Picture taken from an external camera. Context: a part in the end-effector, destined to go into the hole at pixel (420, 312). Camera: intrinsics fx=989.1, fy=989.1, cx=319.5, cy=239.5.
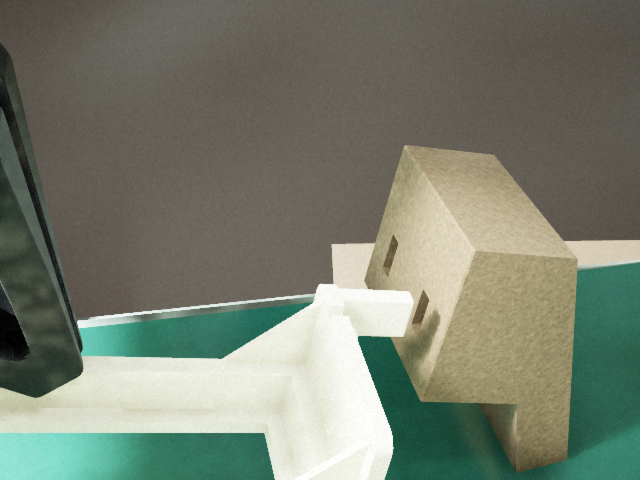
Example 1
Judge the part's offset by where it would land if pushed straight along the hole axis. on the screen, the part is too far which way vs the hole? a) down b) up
a
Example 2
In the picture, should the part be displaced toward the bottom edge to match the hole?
No
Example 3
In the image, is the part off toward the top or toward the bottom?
Bottom
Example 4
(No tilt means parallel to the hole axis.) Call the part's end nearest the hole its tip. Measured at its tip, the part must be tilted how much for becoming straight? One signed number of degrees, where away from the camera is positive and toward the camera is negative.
+2°
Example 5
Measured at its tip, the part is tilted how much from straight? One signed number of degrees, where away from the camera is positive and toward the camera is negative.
-2°
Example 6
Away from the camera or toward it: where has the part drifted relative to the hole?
Toward it
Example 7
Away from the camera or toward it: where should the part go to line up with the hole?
Away from it
